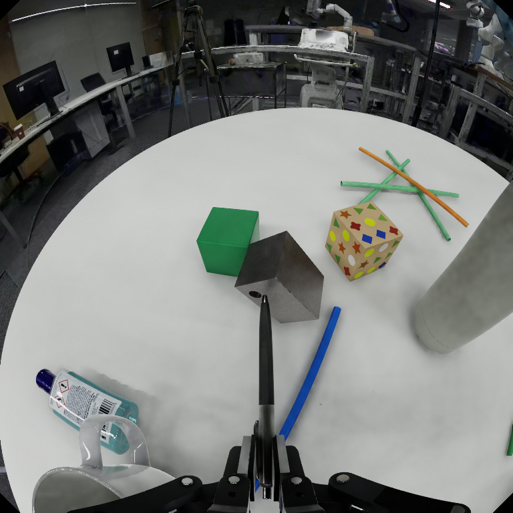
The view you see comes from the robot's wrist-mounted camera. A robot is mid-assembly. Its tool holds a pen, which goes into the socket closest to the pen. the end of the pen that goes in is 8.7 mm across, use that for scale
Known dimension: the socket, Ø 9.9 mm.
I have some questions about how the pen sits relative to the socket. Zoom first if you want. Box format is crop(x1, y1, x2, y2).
crop(220, 260, 320, 360)
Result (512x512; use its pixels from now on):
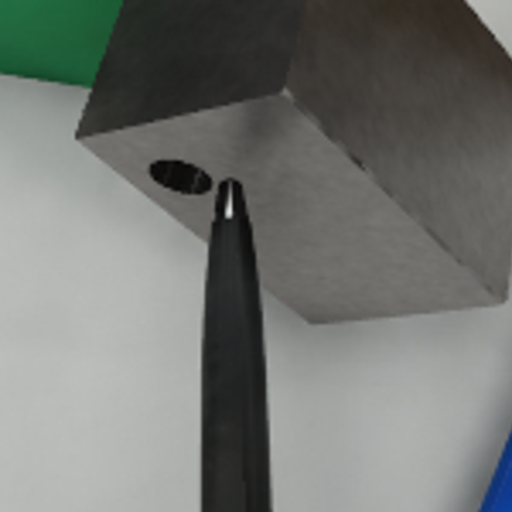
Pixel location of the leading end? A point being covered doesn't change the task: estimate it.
(230, 183)
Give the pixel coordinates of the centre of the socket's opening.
(180, 177)
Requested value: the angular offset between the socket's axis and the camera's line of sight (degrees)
62
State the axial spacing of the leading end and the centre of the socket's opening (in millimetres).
3
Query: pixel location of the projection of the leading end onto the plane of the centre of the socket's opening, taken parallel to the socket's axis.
(235, 163)
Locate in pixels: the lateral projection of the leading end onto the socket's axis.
(174, 196)
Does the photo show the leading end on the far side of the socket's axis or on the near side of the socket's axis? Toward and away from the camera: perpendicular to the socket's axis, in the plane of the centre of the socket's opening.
Near side
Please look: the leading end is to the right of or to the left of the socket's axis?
Right
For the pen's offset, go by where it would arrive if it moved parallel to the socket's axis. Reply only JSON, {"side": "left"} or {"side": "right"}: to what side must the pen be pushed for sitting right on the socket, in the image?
{"side": "left"}
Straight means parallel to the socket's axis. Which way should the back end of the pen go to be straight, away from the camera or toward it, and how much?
Away from the camera, 5 degrees.
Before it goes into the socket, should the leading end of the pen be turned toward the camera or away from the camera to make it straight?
toward
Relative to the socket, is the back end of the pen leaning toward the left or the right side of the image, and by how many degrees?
Toward the right side, 14 degrees
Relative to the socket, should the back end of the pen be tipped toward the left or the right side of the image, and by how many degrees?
Toward the left side, 14 degrees
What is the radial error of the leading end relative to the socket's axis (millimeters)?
11
